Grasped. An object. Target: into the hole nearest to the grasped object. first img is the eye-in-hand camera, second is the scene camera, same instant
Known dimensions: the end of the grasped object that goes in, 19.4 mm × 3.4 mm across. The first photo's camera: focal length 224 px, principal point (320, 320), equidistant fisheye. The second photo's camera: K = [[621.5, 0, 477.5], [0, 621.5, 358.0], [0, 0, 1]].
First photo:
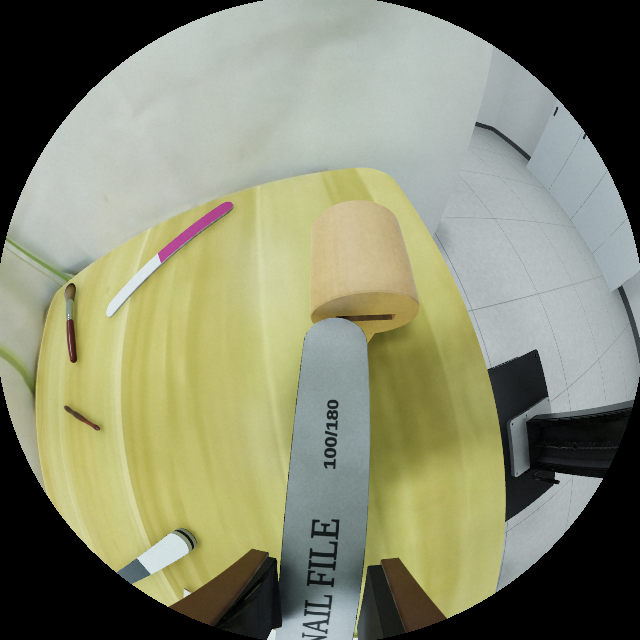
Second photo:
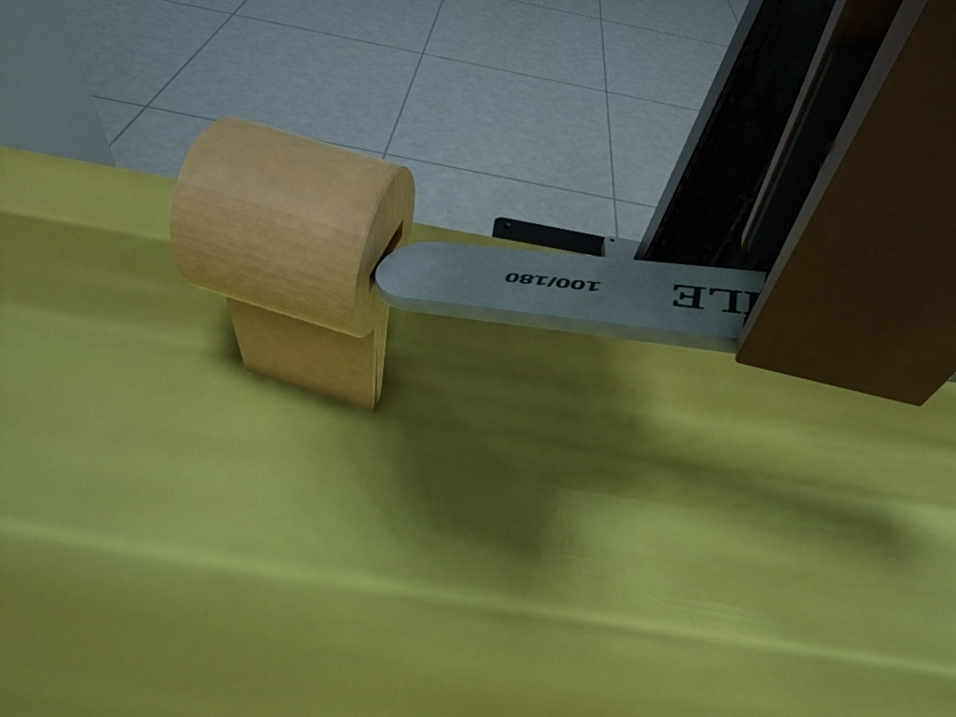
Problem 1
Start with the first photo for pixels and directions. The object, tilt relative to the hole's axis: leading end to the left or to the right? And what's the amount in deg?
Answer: Right, 2°

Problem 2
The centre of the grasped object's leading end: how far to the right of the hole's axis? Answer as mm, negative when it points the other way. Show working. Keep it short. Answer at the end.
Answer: Leading end at (336, 320), hole at (365, 318)
Gap along the axis ≈ 2.4 mm
Pushed straight in, it lands at (335, 313)
Its miss has a component of 29.5 px to the left
Scale that way ≈ 2.9 px/mm
Offset = 29.5 / 2.9 = 10.2 mm
=> -10.2

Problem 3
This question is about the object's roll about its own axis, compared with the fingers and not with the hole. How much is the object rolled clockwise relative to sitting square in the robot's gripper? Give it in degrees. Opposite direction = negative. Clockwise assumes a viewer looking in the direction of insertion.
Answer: 1

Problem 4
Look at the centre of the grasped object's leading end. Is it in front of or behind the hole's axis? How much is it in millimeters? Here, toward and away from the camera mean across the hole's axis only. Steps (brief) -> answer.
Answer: The first photo: leading end at (336, 320), hole at (365, 318)
The second photo: leading end at (380, 270), hole at (386, 254)
Let g be the gap along the axis, d the offset away from the first photo's camera, and s the offset to the right in the first photo
s ≈ -10.2 mm
In the first photo it looks -0.1 mm out along the axis: 0.93 g + 0.36 d + 0.02 s = -0.1
In the second photo it looks 3.4 mm across the axis (down is positive): 0.69 d - 0.72 s = 3.4
Solving: g = 2.3 mm, d = -5.7 mm
=> In front, 5.7 mm

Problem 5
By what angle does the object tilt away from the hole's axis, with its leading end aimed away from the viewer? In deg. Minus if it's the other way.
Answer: 16

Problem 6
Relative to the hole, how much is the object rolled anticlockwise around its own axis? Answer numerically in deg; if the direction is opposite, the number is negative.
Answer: -1
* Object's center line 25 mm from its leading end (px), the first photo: (333, 393)
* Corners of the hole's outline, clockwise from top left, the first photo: (335, 316), (396, 313), (392, 319), (335, 322)
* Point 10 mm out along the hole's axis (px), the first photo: (367, 345)
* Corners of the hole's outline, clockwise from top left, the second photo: (403, 218), (401, 236), (368, 293), (369, 275)
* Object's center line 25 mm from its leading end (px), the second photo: (495, 282)
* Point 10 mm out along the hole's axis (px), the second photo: (428, 267)
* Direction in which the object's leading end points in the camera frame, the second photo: [-0.94, -0.14, 0.30]
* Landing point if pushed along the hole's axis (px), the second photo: (369, 266)
